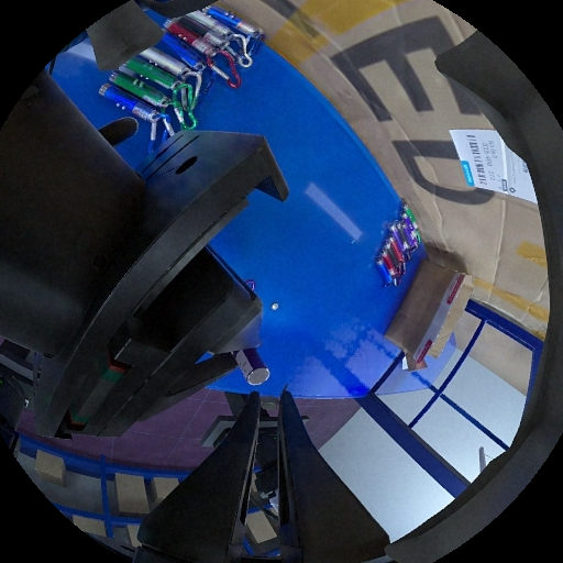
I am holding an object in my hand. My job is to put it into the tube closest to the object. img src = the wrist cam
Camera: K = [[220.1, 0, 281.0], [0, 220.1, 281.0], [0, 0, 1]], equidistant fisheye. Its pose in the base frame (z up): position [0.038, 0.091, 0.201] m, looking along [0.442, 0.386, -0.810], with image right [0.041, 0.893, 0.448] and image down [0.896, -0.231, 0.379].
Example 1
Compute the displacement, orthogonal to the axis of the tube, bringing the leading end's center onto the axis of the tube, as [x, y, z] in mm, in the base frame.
[-3.9, 0.5, 0.0]

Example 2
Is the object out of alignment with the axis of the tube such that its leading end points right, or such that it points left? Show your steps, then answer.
Leading end at (269, 400)
10 mm back along its center line: (268, 417)
If it were straight, that would be at (278, 416)
The difference has a component of 9.7 px left
At about 2.2 px/mm, that's 9.7 / 2.2 = 4.4 mm
Its rear end leans asin(4.4 / 10) = 26° that way, so its leading end points right
Final answer: right

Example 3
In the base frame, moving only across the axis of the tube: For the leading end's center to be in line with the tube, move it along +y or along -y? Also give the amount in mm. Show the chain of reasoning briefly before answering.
Move right ≈ 1.2 mm, along [-0.20, 0.98, 0.00]
Move to the far side ≈ -3.7 mm, along [0.98, 0.20, 0.00]
y: 1.2 × 0.98 + -3.7 × 0.2 = 0.4 mm
Final answer: +y, 0.4 mm

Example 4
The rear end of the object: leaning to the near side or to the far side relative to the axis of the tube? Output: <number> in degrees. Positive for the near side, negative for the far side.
9

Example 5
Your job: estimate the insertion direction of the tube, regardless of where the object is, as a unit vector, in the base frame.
[0.00, 0.00, -1.00]

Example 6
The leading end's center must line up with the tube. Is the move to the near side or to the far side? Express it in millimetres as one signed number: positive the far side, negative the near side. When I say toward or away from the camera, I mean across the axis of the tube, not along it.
-3.7

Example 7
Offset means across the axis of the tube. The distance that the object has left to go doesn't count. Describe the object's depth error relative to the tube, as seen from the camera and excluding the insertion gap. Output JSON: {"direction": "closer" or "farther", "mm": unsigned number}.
{"direction": "farther", "mm": 3.7}

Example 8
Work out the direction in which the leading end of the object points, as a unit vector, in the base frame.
[0.06, 0.46, -0.89]

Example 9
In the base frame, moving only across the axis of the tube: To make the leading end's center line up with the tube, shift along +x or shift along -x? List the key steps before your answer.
Move right ≈ 1.2 mm, along [-0.20, 0.98, 0.00]
Move to the far side ≈ -3.7 mm, along [0.98, 0.20, 0.00]
x: 1.2 × -0.2 + -3.7 × 0.98 = -3.9 mm
Final answer: -x
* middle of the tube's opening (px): (258, 376)
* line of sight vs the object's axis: 54°
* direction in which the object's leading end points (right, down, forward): [0.02, -0.39, 0.92]
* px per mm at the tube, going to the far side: 1.2
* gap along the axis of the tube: 13.5 mm
